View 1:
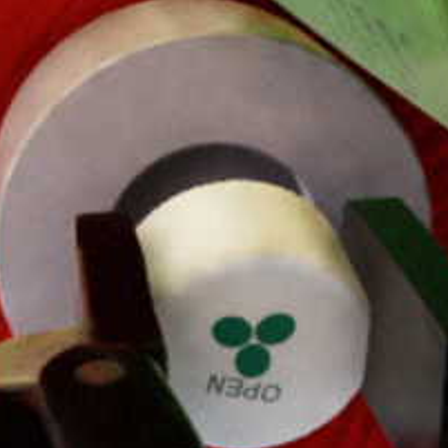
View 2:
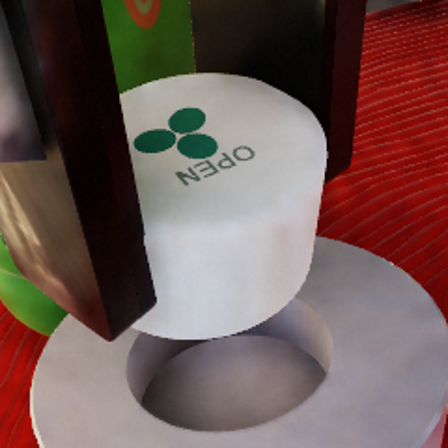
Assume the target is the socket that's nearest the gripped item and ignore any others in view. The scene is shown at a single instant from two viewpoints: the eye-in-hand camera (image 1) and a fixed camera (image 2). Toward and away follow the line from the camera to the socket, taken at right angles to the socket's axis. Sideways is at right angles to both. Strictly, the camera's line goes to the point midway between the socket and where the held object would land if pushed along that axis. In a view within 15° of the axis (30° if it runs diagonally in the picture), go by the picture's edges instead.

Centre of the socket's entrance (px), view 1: [212, 247]
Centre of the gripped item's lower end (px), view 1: [227, 278]
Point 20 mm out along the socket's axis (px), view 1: [238, 299]
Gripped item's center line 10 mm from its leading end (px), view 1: [241, 320]
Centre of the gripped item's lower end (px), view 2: [195, 258]
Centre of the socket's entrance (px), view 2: [225, 353]
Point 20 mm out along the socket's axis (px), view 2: [207, 242]
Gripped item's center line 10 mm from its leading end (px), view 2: [194, 196]
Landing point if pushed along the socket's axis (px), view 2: [212, 351]
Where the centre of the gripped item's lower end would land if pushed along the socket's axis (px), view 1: [205, 234]

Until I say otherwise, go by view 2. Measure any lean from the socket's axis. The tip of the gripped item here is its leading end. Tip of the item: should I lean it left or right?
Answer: Right.

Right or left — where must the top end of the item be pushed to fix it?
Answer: It must be pushed to the left.

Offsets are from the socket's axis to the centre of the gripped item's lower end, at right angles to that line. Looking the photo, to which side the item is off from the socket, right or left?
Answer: Left

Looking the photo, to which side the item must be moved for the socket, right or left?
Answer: Right

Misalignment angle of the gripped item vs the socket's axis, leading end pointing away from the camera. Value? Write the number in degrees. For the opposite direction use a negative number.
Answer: 8.6

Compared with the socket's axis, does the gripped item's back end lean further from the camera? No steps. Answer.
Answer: No

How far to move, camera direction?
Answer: 1.0 mm toward the camera.

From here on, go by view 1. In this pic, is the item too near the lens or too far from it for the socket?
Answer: Too near

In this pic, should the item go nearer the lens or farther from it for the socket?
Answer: Farther
